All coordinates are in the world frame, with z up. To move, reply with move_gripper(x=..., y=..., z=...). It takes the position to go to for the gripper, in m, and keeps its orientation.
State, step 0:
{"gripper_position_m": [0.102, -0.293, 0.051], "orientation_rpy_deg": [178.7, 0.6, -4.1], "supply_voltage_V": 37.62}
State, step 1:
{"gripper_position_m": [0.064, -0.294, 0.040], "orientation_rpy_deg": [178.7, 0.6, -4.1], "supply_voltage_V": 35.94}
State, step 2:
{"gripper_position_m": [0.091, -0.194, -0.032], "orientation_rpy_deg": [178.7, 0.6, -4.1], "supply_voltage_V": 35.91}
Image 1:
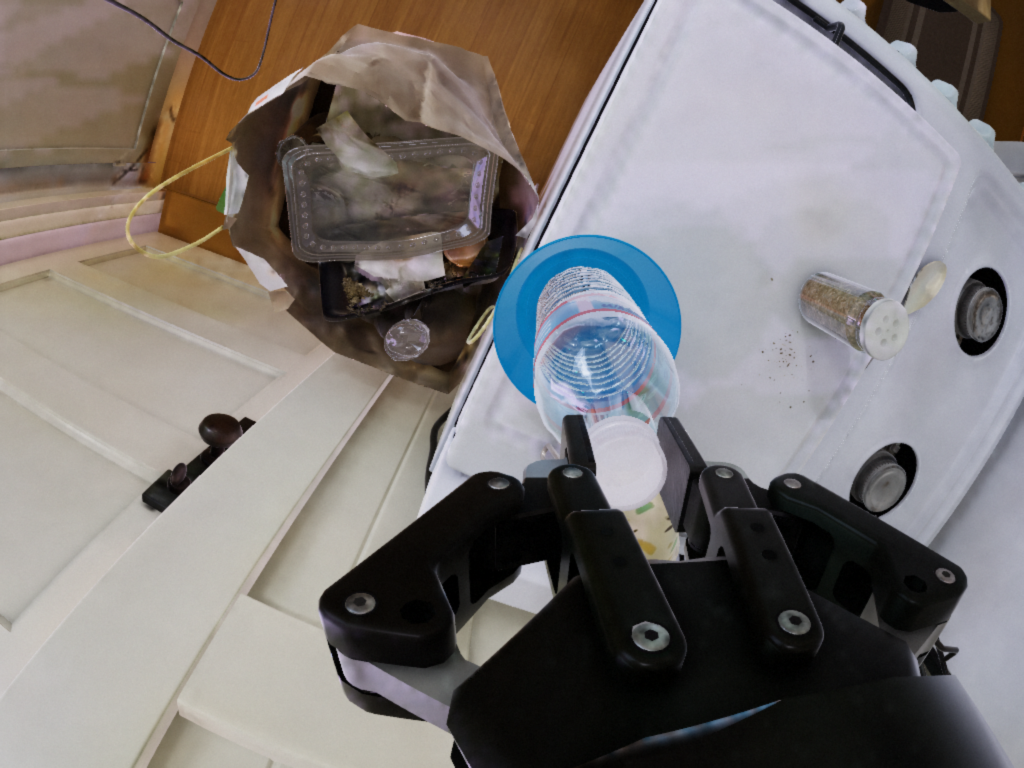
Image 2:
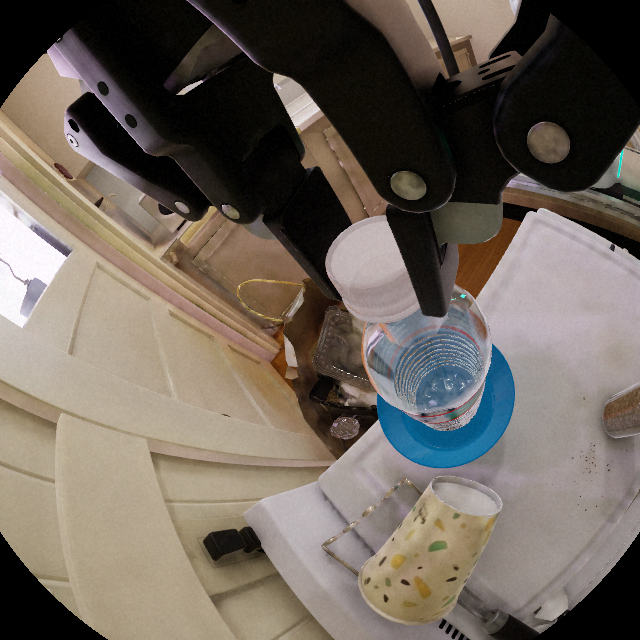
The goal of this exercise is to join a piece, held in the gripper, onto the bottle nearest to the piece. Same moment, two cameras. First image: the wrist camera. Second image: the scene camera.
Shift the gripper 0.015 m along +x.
move_gripper(x=0.106, y=-0.194, z=-0.032)

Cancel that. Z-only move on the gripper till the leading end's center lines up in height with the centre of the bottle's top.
move_gripper(x=0.091, y=-0.194, z=-0.039)

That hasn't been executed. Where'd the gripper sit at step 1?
[0.064, -0.294, 0.040]
